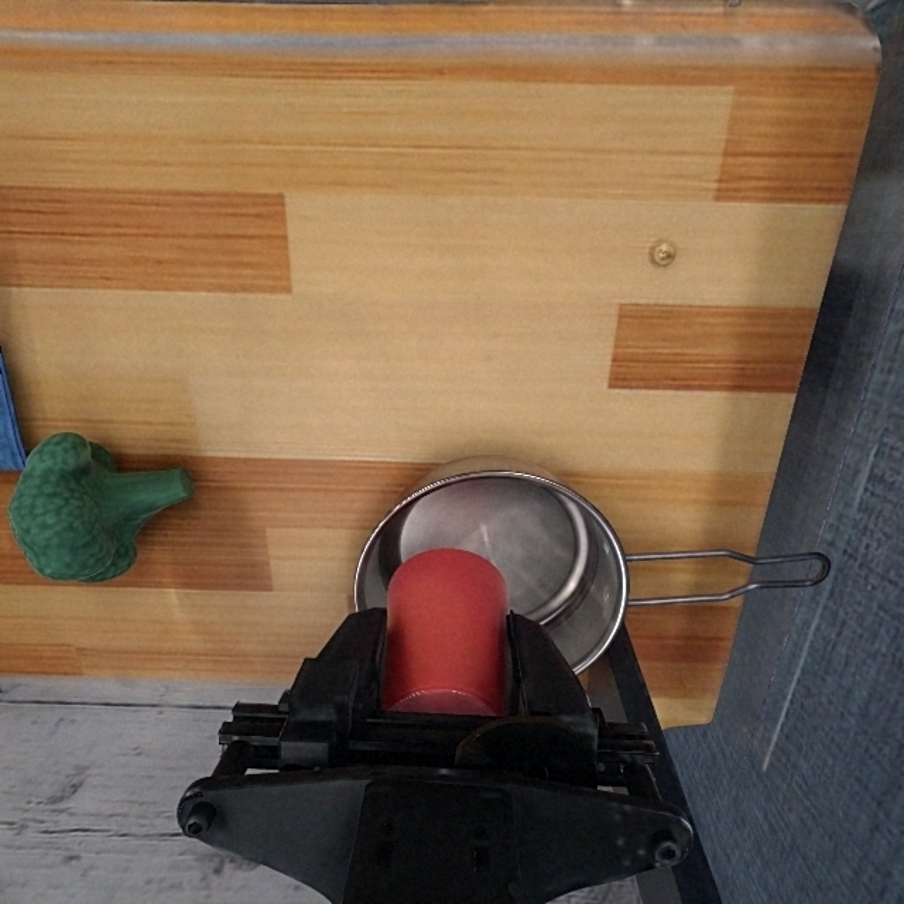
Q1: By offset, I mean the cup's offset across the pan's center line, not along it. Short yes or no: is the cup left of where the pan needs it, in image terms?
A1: Yes

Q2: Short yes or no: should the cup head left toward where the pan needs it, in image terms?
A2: No

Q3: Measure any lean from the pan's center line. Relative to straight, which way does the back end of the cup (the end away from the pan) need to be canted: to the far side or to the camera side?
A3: Camera side

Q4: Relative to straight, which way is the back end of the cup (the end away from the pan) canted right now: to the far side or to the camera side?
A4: Far side
